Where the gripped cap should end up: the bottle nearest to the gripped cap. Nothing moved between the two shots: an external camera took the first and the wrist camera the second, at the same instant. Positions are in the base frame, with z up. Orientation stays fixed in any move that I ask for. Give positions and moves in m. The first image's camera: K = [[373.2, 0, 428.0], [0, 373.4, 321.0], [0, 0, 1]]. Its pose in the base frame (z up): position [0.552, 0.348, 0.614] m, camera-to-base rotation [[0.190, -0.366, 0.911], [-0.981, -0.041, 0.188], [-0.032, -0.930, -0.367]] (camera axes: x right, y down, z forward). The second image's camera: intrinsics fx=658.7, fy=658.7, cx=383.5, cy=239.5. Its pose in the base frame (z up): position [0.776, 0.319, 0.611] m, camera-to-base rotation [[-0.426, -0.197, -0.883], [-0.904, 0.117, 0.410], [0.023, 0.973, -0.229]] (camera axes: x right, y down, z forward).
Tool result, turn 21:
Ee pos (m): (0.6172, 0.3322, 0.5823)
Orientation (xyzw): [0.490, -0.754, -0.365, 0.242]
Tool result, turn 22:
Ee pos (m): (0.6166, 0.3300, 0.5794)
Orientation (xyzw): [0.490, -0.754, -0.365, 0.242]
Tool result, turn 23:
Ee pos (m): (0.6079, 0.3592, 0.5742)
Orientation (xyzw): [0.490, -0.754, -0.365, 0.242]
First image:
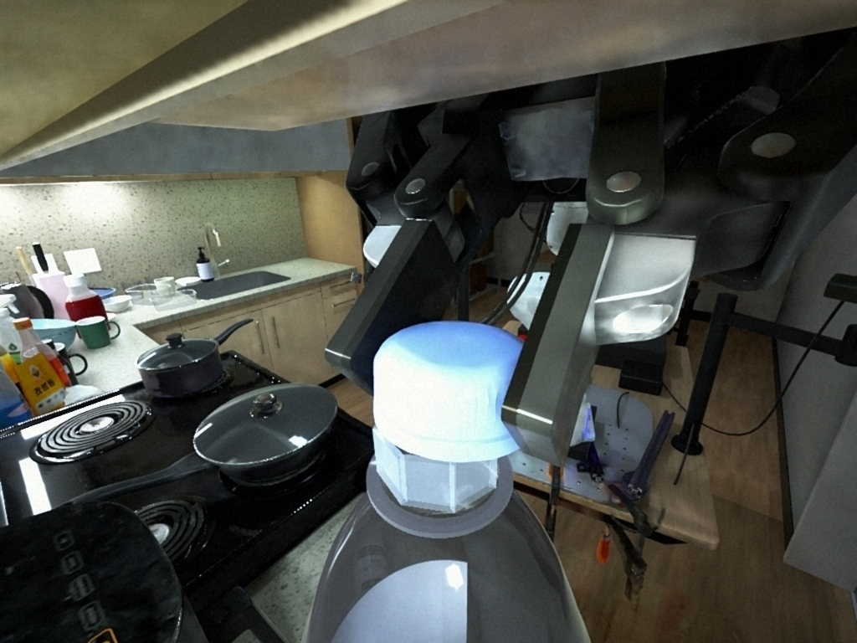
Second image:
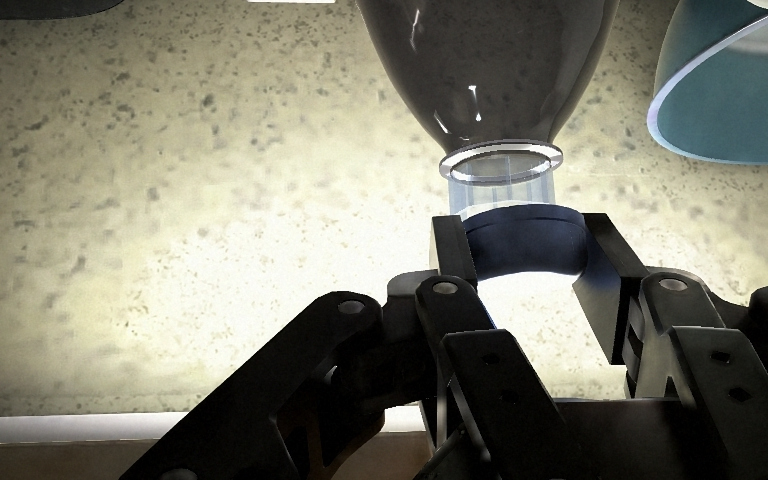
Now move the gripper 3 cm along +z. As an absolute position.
(0.6079, 0.3592, 0.6042)
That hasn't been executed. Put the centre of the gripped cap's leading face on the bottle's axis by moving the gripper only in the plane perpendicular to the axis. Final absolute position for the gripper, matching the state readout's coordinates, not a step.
(0.6085, 0.3628, 0.5742)
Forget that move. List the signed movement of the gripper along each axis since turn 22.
(-0.0087, 0.0292, -0.0052)
